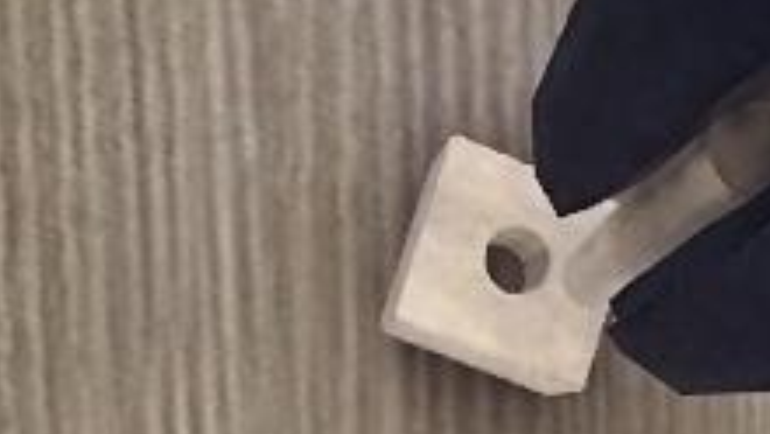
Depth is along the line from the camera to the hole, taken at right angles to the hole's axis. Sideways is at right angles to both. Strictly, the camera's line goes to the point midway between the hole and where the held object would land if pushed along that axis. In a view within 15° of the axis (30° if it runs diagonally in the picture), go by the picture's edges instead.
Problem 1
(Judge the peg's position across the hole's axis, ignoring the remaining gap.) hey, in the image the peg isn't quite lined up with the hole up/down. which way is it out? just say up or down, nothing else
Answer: down

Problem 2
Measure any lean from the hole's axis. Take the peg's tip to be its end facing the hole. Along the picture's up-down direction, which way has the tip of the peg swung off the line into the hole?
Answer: Downward

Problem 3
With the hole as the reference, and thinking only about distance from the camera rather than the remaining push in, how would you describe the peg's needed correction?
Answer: Closer to the camera
